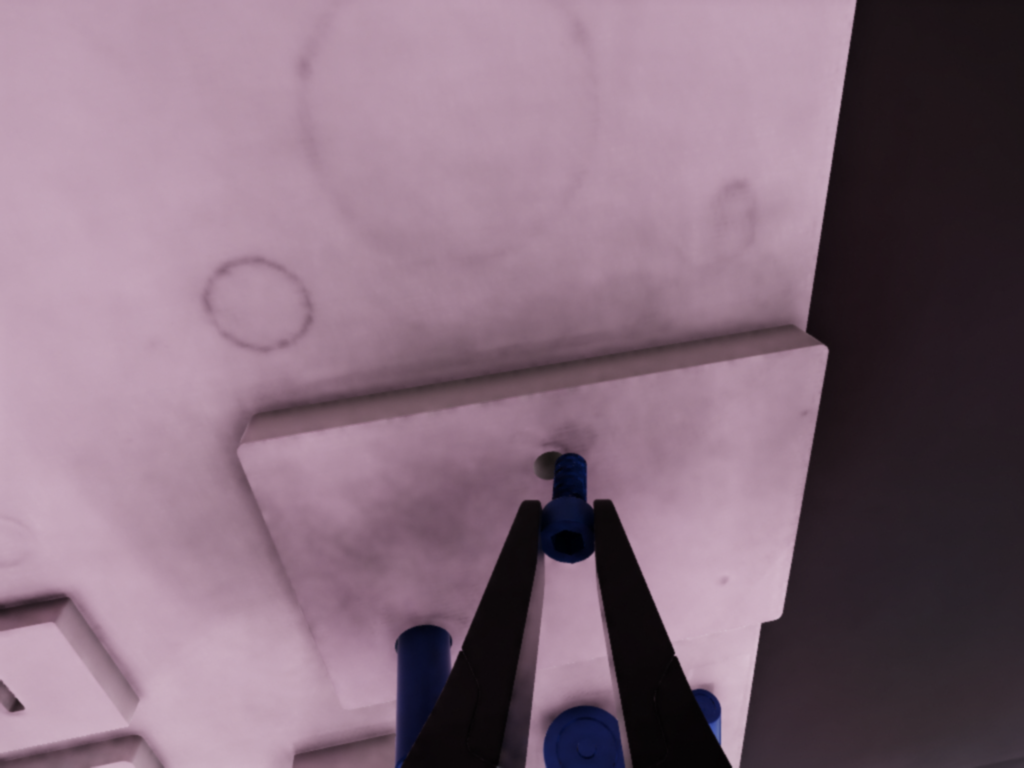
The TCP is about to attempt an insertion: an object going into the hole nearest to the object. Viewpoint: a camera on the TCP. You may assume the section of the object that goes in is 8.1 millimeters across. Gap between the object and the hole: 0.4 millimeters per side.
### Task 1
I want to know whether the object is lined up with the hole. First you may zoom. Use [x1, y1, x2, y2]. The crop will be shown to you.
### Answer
[470, 410, 650, 590]
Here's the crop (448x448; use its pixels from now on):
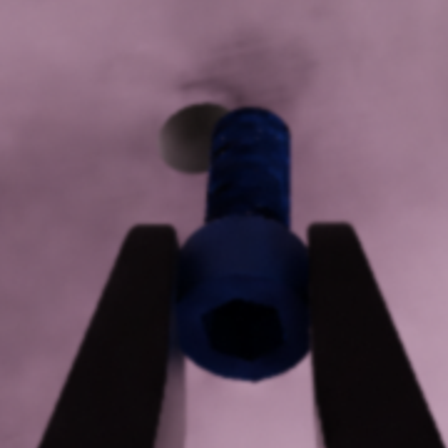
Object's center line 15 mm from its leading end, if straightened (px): [288, 229]
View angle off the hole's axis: 38°
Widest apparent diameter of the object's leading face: 79 px
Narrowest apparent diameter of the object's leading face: 63 px
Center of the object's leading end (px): [250, 136]
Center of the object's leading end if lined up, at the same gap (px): [207, 159]
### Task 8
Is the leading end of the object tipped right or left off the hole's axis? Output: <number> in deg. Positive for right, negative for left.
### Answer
15
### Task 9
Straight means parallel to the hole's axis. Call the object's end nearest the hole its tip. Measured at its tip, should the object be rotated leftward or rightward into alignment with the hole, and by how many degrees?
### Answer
Leftward, 15°
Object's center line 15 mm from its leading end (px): [247, 231]
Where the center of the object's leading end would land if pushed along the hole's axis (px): [242, 116]
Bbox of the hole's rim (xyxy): [159, 104, 241, 173]
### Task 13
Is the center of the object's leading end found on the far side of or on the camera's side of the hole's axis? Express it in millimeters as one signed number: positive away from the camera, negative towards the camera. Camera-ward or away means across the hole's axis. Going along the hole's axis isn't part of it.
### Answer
-0.9
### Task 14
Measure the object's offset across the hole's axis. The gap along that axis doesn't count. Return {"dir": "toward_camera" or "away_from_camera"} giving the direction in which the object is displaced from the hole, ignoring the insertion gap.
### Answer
{"dir": "toward_camera"}
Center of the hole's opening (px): [200, 139]
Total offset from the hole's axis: 5.2 mm
